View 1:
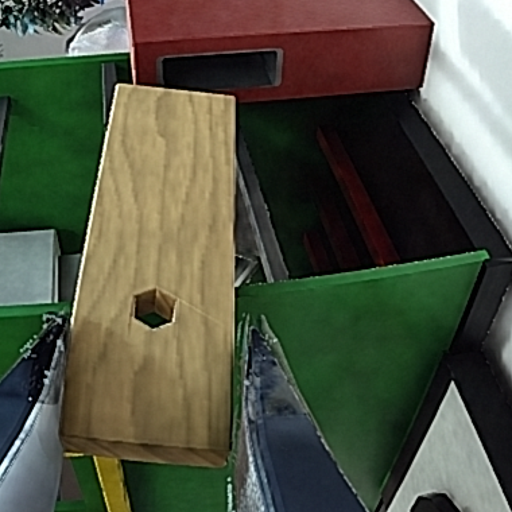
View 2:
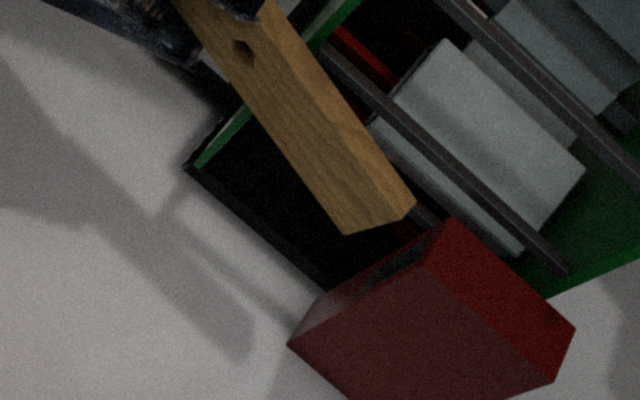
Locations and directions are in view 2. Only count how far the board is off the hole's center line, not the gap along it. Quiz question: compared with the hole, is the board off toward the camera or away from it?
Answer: Toward it
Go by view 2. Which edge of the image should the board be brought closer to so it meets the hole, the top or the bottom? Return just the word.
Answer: bottom
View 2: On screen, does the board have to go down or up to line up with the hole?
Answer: Down
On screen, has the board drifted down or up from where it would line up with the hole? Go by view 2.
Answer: Up
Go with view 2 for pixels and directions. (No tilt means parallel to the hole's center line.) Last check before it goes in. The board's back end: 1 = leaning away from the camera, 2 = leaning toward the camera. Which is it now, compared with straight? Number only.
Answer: 2
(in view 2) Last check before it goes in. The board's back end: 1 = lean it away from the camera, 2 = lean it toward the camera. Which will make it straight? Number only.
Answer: 1
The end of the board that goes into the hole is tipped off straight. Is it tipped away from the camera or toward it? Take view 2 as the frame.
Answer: away
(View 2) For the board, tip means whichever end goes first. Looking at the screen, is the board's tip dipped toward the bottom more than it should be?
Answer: Yes
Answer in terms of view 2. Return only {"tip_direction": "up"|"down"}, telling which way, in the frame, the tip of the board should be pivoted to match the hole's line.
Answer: {"tip_direction": "up"}
